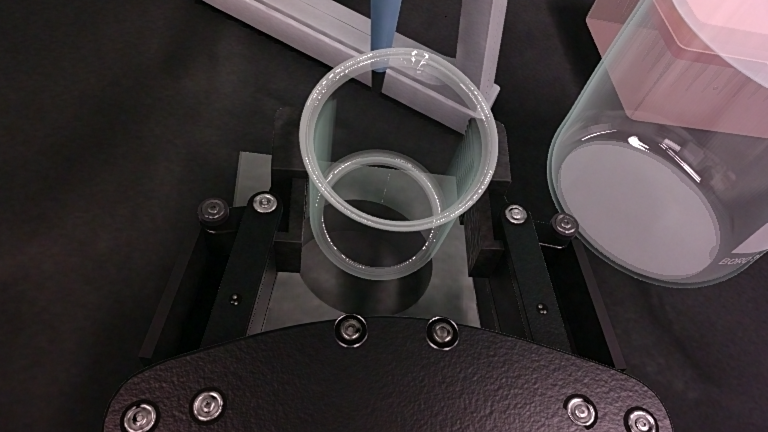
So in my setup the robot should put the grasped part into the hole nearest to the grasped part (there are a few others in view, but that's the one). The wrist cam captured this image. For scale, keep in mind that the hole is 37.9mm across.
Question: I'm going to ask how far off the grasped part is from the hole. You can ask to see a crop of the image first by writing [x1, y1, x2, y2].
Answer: [190, 0, 620, 430]
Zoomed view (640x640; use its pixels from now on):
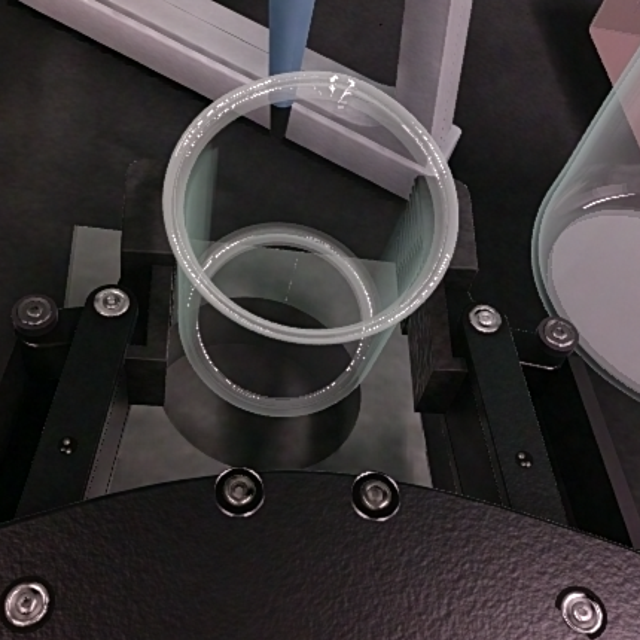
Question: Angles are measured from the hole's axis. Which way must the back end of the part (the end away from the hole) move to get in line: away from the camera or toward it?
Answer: Away from the camera
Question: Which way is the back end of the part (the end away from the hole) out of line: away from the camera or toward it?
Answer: Toward it
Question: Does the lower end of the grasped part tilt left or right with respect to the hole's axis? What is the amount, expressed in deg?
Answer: 1° right
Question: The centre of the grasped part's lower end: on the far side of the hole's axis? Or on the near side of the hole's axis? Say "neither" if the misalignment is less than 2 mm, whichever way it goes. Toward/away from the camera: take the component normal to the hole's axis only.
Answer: Far side
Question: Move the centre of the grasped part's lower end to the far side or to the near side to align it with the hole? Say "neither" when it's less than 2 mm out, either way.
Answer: Near side
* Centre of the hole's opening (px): (260, 379)
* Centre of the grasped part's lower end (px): (280, 320)
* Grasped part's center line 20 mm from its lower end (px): (291, 279)
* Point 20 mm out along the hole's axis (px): (284, 311)
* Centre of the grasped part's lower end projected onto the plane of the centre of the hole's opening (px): (270, 347)
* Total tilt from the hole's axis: 20°
